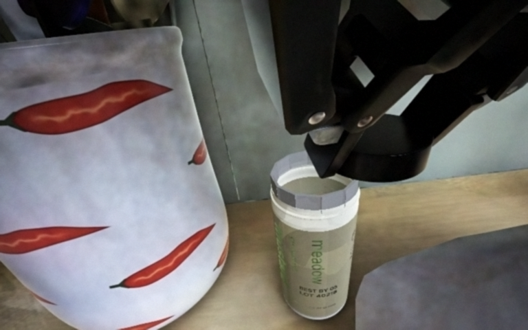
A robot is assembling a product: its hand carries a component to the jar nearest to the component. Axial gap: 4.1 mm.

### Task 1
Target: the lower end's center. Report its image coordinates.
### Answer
(369, 154)
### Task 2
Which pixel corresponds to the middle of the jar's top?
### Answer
(313, 170)
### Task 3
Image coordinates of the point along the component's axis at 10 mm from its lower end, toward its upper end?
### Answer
(371, 136)
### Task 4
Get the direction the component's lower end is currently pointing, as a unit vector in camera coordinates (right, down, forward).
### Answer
[0.10, 0.85, 0.52]
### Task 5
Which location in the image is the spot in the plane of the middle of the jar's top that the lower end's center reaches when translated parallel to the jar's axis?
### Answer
(368, 160)
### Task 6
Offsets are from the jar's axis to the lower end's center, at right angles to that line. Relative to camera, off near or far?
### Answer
Far
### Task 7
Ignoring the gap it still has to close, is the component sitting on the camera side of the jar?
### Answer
No
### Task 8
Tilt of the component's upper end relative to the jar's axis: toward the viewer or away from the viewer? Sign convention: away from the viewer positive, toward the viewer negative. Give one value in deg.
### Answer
0
